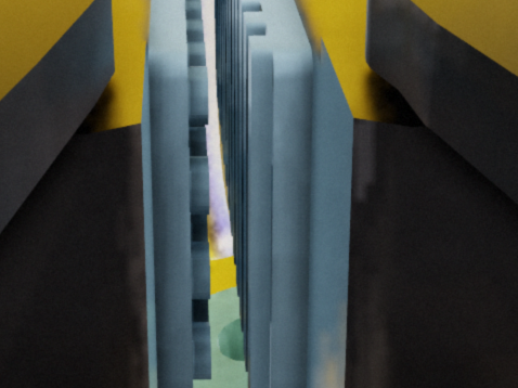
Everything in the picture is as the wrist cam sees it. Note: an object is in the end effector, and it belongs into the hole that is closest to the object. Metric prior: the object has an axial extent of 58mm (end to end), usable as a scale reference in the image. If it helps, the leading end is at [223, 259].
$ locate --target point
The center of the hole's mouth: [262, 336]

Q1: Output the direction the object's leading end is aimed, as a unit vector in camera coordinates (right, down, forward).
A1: [0.06, 0.99, -0.11]

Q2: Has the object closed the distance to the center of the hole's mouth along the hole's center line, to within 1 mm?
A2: No

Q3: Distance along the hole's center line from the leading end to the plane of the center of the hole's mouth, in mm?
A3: 9.3 mm

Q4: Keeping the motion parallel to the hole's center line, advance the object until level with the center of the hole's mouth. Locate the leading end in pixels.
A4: [236, 340]

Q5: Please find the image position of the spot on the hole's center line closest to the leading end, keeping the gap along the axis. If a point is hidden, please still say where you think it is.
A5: [249, 255]

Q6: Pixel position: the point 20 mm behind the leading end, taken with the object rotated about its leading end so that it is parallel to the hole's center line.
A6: [192, 68]

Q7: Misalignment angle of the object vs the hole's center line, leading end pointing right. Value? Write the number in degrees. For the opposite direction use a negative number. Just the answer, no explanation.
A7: -5

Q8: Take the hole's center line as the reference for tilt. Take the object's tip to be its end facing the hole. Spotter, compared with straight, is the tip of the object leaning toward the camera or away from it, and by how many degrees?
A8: Toward the camera, 26°

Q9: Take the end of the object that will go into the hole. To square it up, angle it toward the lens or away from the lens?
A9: Away from the lens
